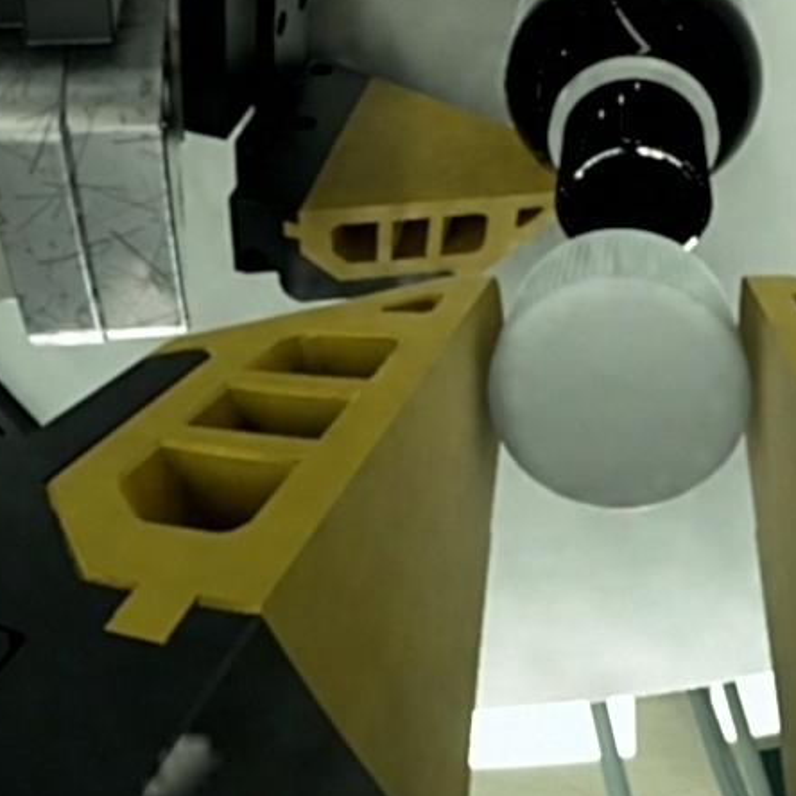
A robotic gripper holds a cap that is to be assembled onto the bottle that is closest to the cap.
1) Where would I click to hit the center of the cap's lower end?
x=620, y=337
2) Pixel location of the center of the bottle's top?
x=633, y=206
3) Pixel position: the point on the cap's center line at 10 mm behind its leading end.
x=620, y=368
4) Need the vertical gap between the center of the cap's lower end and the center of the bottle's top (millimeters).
27.6
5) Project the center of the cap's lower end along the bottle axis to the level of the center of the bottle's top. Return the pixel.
x=622, y=206
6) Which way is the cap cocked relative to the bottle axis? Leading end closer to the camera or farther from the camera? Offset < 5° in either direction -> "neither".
Farther
